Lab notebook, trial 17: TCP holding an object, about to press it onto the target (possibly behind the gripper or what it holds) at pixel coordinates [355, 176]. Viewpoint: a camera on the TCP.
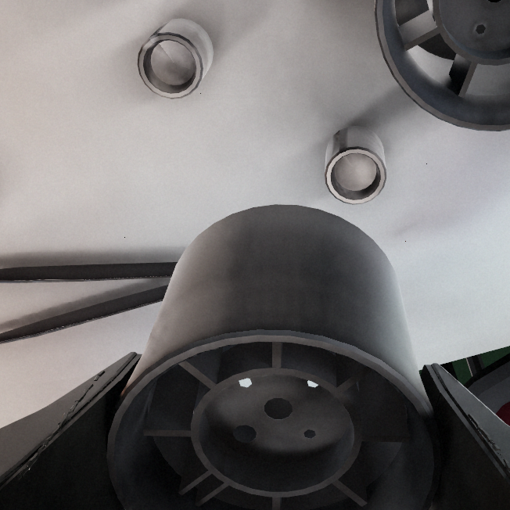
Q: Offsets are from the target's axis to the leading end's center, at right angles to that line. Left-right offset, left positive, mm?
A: 15.9 mm
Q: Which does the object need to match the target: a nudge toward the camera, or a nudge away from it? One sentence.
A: It needs a nudge toward the camera.
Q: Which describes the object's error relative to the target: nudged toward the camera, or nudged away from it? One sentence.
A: It's nudged away from the camera.
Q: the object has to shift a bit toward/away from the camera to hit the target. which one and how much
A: toward, 8.5 mm
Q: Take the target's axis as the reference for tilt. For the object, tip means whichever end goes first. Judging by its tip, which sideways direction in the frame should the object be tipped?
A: Right
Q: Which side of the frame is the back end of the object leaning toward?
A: Right
